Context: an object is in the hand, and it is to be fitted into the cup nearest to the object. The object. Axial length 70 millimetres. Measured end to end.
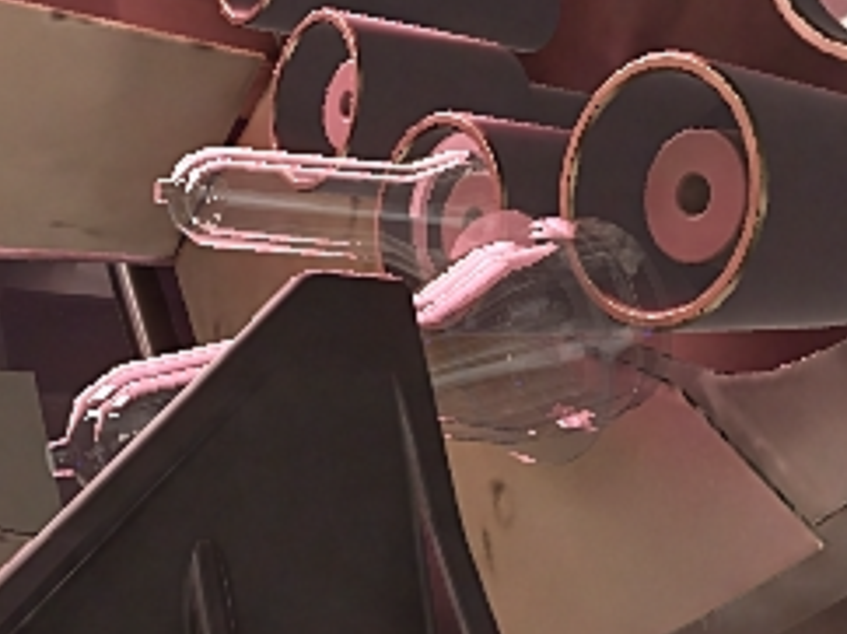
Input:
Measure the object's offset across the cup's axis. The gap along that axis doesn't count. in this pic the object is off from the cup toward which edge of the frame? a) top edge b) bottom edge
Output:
b
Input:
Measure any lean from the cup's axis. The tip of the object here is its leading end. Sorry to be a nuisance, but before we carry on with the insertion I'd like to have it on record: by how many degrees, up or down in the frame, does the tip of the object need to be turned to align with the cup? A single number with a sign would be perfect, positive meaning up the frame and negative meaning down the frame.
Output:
-14°
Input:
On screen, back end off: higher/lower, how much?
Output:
Lower, 14°
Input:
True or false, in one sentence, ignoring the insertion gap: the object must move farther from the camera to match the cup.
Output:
True, it must move farther from the camera.
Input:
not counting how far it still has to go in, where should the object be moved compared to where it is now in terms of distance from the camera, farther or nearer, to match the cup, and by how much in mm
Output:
farther, 4.3 mm
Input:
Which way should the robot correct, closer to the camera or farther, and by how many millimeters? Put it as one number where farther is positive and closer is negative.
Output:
+4.3 mm
